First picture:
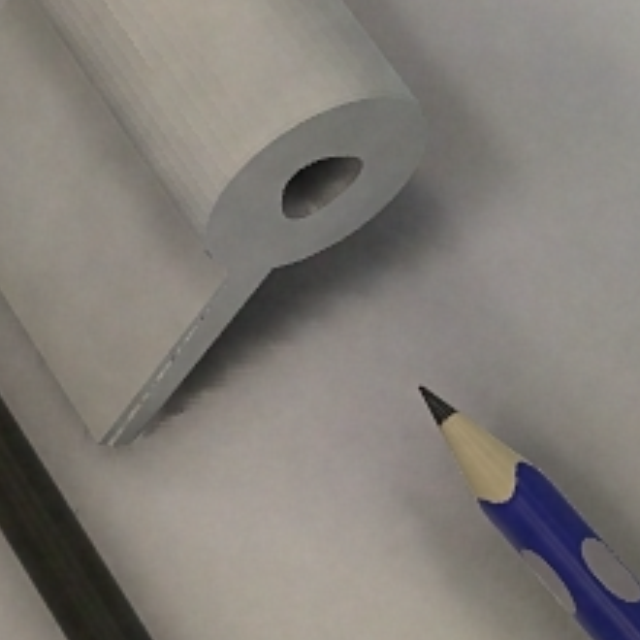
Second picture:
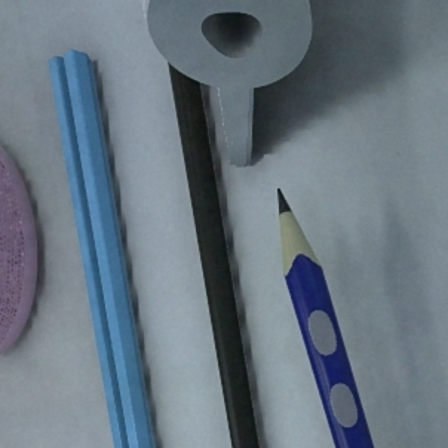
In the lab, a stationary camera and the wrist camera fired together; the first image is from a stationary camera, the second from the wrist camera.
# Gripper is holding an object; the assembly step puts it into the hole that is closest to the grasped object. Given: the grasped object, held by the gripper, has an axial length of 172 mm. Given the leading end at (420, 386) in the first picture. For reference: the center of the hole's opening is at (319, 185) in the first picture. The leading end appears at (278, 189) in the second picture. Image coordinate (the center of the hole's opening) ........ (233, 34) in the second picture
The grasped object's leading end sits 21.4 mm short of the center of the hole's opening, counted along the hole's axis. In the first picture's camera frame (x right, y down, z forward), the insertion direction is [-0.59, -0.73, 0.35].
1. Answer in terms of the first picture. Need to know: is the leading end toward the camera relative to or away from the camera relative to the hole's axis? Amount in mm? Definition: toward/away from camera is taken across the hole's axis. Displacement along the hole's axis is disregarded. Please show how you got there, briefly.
The first picture: leading end at (420, 386), hole at (319, 185)
The second picture: leading end at (278, 189), hole at (233, 34)
Let g be the gap along the axis, d the offset away from the first picture's camera, and s the offset to the right in the first picture
s ≈ -3.4 mm
In the first picture it looks 22.6 mm out along the axis: 0.88 g + 0.48 d = 22.6
In the second picture it looks 3.8 mm across the axis (right is positive): 0.77 d + 0.64 s = 3.8
Solving: g = 21.4 mm, d = 7.8 mm
=> Away, 7.8 mm
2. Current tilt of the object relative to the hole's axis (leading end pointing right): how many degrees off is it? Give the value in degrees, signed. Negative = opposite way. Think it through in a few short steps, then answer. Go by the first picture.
Leading end at (420, 386)
20 mm back along its center line: (545, 531)
If it were straight, that would be at (527, 538)
The difference has a component of 19.0 px right
At about 10.22 px/mm, that's 19.0 / 10.22 = 1.9 mm
Its tail end leans asin(1.9 / 20) = 5° that way, so its leading end points left
=> -5
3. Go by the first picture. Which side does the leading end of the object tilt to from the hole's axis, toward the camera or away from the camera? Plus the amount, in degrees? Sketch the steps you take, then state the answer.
If it were straight, the object would be seen about 67° from end-on
It's seen about 73° from end-on
Its tail end leans 73 - 67 = 6° away from the camera, so its leading end points toward the camera
=> Toward, 6°
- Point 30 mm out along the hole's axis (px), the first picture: (476, 406)
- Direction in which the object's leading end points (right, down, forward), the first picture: [-0.67, -0.71, 0.24]
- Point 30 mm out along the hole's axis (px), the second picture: (262, 220)
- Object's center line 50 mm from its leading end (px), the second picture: (354, 447)
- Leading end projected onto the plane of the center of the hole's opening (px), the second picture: (260, 68)
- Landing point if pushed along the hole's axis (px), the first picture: (312, 233)
